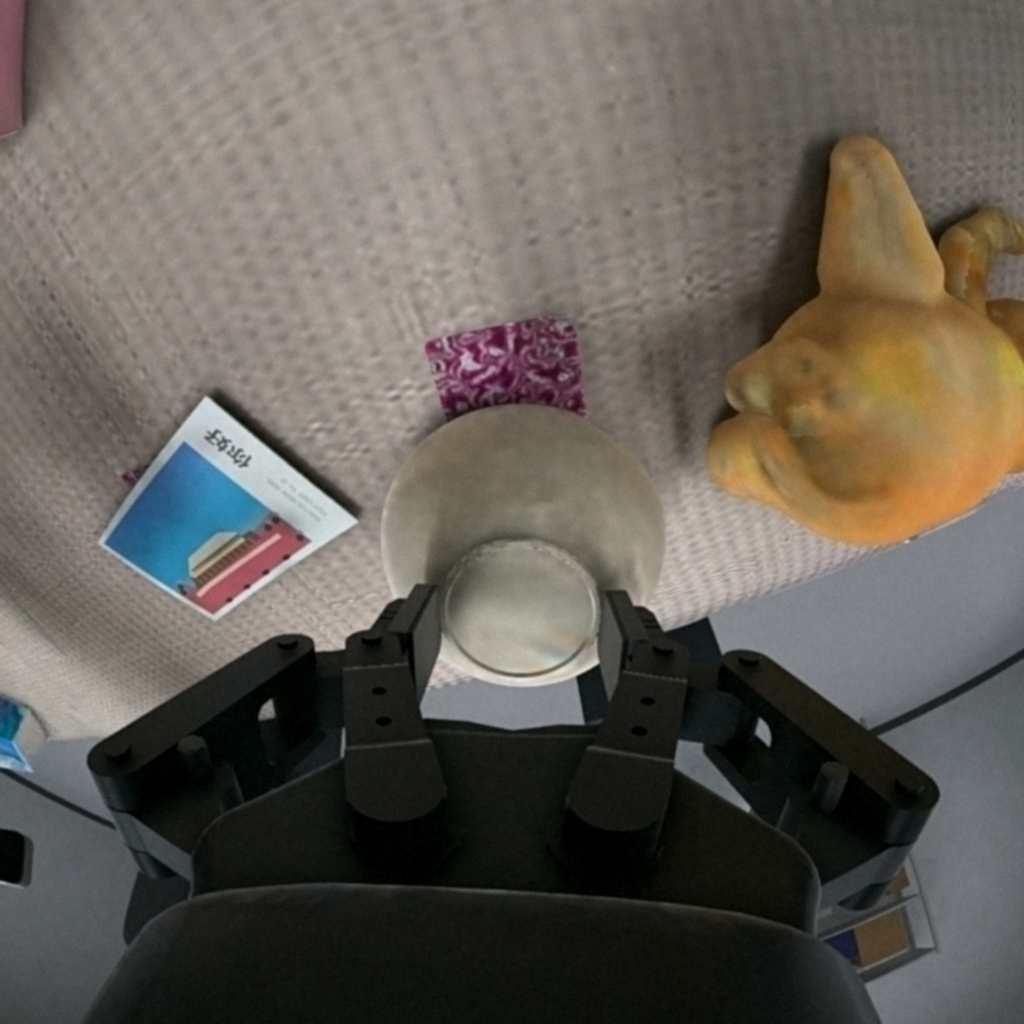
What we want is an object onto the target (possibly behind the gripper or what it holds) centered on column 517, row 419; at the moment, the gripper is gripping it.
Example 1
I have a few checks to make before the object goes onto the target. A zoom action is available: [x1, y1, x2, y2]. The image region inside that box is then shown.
[230, 150, 850, 770]
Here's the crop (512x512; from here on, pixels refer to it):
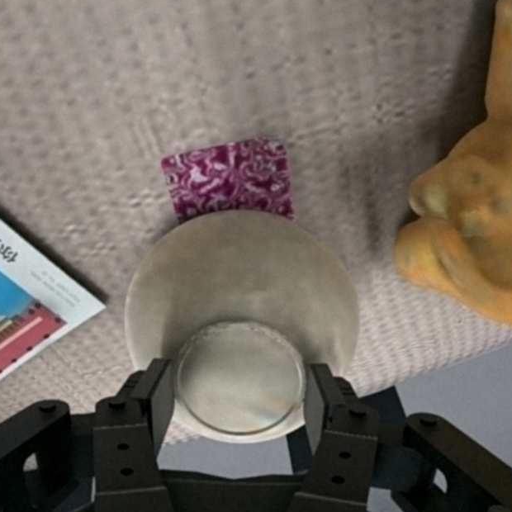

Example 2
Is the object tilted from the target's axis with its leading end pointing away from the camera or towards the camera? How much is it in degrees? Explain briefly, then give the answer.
If it were straight, the object would be seen about 47° from end-on
It's seen about 20° from end-on
Its back end leans 47 - 20 = 27° towards the camera, so its leading end points away from the camera
Answer: away, 27°

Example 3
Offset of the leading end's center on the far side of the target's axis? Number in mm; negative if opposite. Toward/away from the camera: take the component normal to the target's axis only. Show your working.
Leading end at (242, 327), target at (237, 222)
Gap along the axis ≈ 42.5 mm
Pushed straight on, it lands at (234, 271)
Its miss has a component of 48.3 px away from the camera
Scale that way ≈ 1.49 px/mm
Offset = 48.3 / 1.49 = 32.4 mm
Answer: 32.4

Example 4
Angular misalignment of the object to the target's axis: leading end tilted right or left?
right
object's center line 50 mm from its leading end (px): (240, 373)
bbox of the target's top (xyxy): [157, 132, 301, 294]
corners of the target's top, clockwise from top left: (157, 159), (284, 132), (301, 275), (201, 294)
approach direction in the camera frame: [-0.09, -0.68, 0.73]
